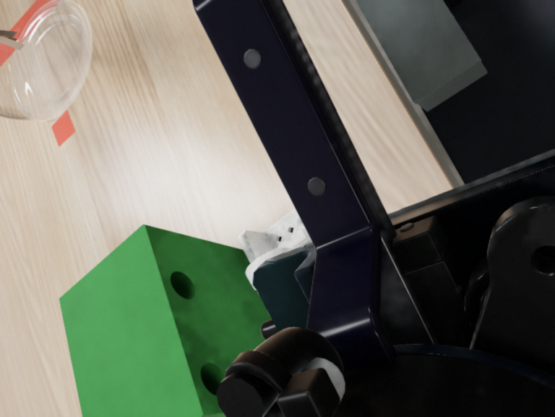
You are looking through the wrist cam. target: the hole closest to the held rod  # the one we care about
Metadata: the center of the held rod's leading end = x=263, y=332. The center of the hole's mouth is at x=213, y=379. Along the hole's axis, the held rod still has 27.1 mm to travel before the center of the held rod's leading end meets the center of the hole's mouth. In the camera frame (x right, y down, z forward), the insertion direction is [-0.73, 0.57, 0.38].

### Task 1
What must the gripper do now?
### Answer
Swing the held rod's rear end 13 degrees toward the top of the picture, pivoting on its leading end. Shift the held rod 3.9 mm toward the bottom of the picture and 2.9 mm toward the viewer. Then guide it straight in.
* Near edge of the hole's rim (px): x=204, y=385
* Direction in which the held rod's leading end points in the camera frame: [-0.83, 0.37, 0.43]
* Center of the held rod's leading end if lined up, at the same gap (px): x=265, y=344
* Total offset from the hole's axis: 4.9 mm
